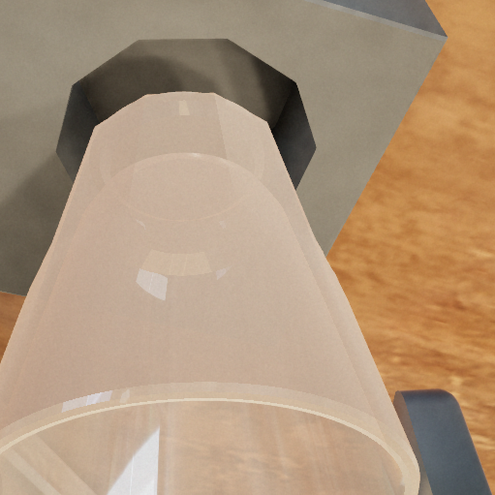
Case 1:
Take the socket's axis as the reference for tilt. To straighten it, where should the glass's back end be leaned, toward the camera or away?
It should be leaned toward the camera.
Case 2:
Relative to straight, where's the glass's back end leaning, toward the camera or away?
It's leaning away from the camera.
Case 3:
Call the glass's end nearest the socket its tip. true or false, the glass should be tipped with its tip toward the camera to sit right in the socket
false
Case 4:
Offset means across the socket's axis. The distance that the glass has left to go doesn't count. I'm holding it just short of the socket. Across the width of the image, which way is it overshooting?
To the left.
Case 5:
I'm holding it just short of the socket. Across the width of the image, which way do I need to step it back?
To the right.
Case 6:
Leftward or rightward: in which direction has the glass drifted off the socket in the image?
Leftward
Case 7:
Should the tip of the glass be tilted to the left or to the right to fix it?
The tip should be tilted to the right.
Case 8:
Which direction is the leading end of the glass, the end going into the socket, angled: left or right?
left
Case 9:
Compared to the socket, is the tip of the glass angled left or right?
Left.
